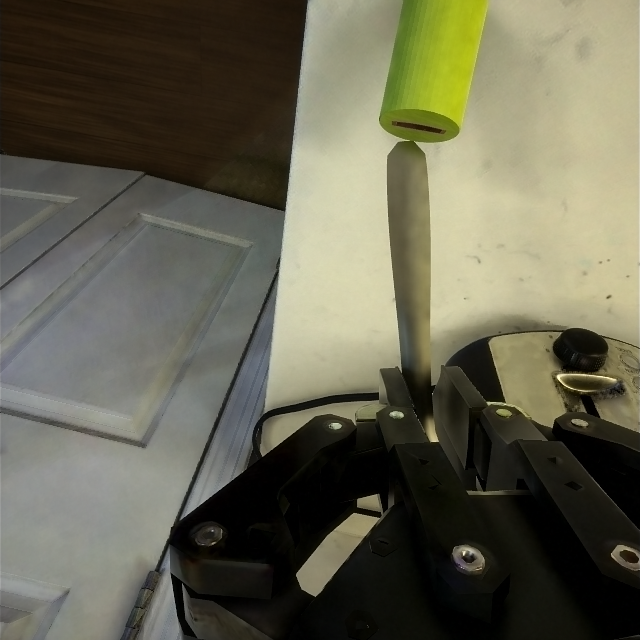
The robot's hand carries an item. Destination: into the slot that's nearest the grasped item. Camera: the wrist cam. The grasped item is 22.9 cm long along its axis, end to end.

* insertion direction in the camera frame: [0.20, -0.98, -0.08]
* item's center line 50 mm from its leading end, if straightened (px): [380, 258]

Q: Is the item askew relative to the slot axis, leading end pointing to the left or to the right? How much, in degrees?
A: left, 14°

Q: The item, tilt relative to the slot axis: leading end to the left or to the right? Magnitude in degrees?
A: left, 14°
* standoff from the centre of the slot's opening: 7 mm
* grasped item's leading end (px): [405, 142]

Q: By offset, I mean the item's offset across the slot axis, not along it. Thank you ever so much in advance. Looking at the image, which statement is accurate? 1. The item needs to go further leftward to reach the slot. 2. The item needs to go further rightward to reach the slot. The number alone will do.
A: 2

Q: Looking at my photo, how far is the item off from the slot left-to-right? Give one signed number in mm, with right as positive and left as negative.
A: -4 mm
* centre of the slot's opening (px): [418, 127]
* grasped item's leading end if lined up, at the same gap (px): [415, 143]
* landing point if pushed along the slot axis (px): [408, 126]

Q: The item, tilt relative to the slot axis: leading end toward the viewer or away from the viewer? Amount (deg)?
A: away, 8°
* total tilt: 16°
